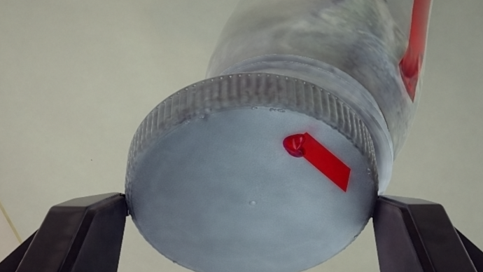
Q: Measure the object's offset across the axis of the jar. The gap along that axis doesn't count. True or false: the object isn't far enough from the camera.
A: True

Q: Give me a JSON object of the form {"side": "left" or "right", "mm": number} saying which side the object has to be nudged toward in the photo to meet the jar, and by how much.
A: {"side": "right", "mm": 6.1}

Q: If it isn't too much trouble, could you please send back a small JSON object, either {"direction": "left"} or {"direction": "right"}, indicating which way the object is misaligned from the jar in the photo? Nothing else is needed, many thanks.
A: {"direction": "left"}

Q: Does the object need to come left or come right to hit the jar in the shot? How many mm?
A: Right, 6.1 mm

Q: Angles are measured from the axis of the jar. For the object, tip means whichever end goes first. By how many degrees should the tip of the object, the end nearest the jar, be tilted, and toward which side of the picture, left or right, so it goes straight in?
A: 15.9° to the right
